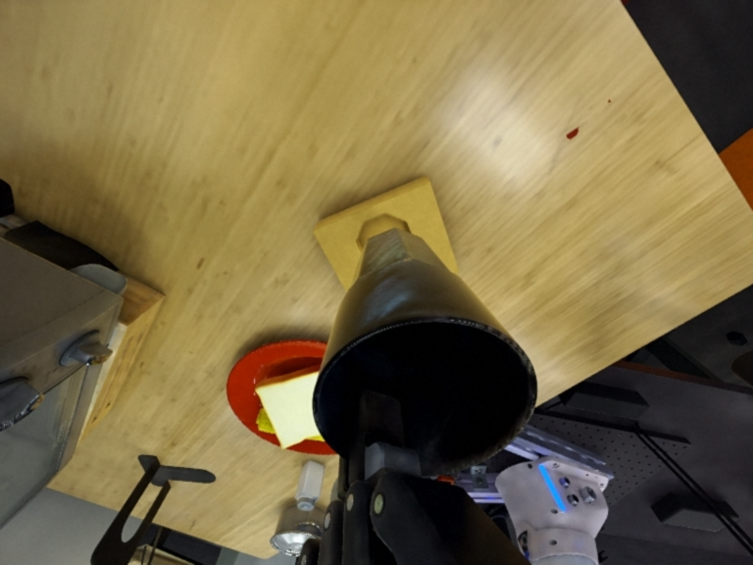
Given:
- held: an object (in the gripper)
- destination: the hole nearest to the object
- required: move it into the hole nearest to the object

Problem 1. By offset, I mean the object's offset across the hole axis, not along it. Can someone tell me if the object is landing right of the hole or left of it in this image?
It's landing right of it.
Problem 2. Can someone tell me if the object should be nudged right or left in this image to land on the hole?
It should be nudged left.
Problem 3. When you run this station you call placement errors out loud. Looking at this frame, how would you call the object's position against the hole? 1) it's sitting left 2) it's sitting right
2
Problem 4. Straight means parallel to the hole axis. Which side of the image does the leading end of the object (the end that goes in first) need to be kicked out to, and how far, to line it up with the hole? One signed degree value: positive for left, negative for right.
-3°
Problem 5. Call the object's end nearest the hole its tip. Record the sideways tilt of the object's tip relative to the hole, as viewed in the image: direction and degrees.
Left, 3°
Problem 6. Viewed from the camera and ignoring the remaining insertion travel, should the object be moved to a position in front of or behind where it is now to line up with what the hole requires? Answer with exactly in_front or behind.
behind
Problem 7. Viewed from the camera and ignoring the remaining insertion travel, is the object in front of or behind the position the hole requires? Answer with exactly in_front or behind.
in_front
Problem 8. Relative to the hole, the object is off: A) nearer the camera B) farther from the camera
A
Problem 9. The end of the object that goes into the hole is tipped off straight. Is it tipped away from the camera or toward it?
away
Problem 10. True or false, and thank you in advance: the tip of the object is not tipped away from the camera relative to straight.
False
